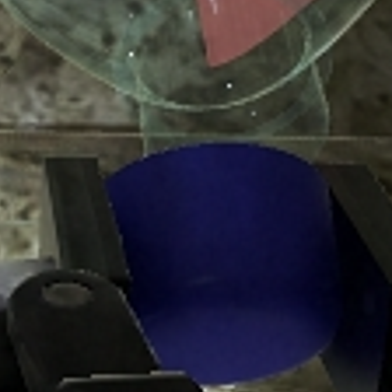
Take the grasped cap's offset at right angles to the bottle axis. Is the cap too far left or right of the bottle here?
left

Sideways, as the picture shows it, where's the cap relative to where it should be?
Too far left

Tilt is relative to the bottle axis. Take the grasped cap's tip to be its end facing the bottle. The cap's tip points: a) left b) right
b

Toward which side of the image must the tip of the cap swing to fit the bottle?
Left

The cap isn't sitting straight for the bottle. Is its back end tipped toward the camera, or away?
Away

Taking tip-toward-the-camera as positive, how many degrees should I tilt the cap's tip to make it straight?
-12 degrees

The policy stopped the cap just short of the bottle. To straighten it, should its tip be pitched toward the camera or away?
Its tip should be pitched away from the camera.
